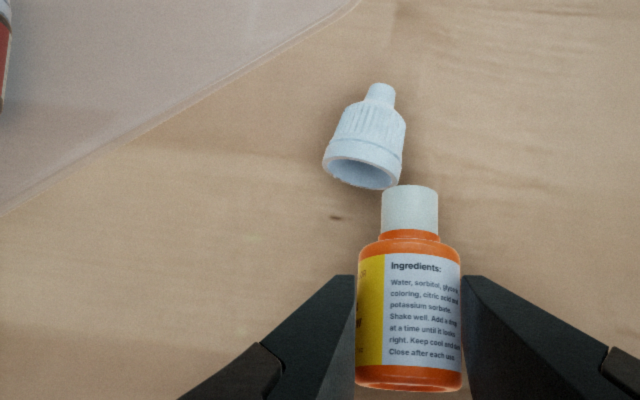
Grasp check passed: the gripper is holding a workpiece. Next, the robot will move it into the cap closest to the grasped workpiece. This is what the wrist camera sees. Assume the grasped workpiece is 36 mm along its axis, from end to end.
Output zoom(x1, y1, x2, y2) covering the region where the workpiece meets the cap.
zoom(170, 50, 520, 400)
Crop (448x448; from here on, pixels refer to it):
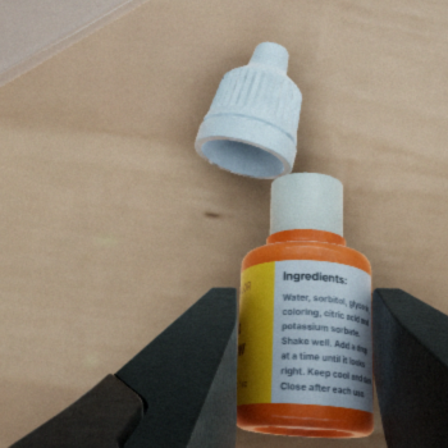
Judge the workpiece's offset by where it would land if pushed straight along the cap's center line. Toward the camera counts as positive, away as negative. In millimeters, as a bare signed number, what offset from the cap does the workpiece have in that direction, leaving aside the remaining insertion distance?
10.8
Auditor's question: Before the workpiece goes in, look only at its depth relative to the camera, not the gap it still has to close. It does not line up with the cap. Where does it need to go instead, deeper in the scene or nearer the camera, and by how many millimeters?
Deeper in the scene, 10.8 mm
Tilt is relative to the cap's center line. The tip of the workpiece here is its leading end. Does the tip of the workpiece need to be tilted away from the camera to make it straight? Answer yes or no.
no
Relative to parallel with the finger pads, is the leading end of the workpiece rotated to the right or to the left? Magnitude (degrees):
3° right
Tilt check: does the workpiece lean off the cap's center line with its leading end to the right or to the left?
left
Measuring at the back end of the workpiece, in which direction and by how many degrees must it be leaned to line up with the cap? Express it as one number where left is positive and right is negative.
+12°
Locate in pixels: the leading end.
[306, 186]
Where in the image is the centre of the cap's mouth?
[242, 158]
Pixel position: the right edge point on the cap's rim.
[284, 169]
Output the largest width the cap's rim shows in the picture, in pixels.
85
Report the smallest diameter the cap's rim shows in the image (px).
30
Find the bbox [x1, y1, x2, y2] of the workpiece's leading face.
[271, 172, 342, 199]
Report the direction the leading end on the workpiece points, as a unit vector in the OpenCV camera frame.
[0.07, -0.93, 0.36]
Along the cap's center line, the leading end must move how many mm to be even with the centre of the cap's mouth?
5.8 mm
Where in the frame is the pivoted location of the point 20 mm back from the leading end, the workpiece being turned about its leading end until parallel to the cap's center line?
[275, 312]
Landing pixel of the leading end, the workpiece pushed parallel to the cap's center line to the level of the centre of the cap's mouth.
[315, 152]
